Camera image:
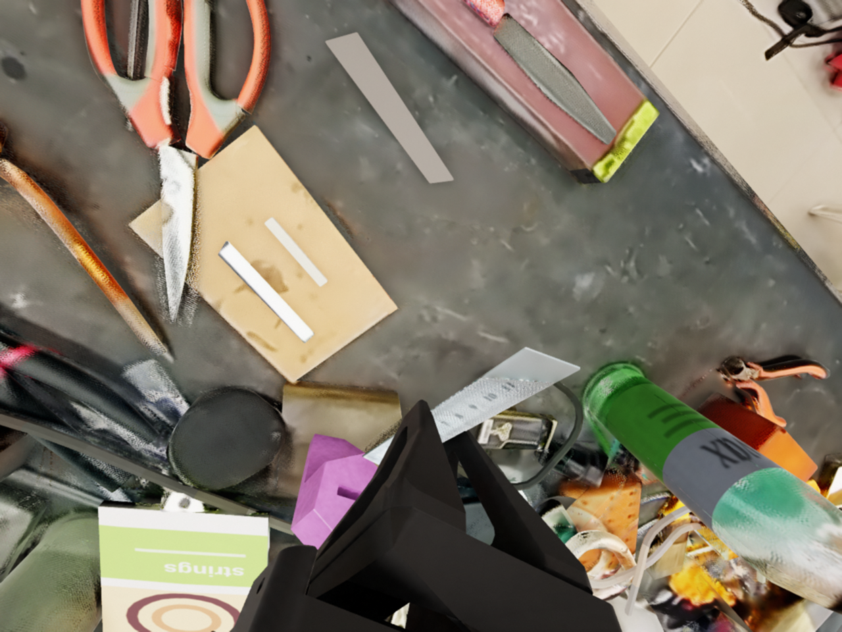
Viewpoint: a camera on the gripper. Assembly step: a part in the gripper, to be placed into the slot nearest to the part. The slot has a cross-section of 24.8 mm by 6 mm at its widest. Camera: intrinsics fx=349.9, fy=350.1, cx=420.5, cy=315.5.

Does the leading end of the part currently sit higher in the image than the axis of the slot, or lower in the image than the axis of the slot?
higher

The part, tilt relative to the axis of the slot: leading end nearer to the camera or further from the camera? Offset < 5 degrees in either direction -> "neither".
further

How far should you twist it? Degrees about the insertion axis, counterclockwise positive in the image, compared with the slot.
+7

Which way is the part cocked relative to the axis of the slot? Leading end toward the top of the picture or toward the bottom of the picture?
up

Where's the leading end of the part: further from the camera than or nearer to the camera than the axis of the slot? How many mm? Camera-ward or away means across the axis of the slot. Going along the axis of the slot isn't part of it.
further, 7 mm

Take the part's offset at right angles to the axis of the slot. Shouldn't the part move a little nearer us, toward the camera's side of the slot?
Yes
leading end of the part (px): (376, 463)
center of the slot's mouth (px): (357, 495)
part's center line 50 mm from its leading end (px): (421, 437)
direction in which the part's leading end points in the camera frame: [-0.51, 0.54, 0.67]
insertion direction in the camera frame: [-0.55, 0.64, 0.54]
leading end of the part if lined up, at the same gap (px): (375, 480)
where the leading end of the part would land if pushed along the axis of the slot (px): (358, 478)
